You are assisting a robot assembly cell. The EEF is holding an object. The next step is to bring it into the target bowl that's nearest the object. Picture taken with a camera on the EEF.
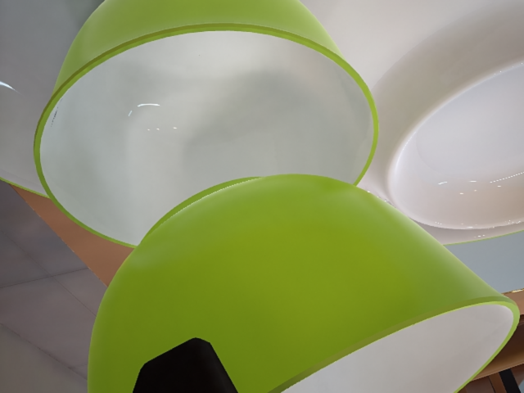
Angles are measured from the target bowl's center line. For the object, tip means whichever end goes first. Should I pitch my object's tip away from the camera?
No.

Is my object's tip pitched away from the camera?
Yes.

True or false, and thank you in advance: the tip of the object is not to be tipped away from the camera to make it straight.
True

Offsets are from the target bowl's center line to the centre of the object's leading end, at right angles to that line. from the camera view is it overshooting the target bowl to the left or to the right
to the left

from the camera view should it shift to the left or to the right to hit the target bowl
to the right

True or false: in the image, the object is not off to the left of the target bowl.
False

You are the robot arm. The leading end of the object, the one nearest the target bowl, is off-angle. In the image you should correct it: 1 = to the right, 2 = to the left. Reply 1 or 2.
1

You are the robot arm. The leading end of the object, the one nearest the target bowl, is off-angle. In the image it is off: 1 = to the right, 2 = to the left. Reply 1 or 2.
2

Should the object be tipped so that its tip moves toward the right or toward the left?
Its tip should move toward the right.

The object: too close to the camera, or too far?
Too far
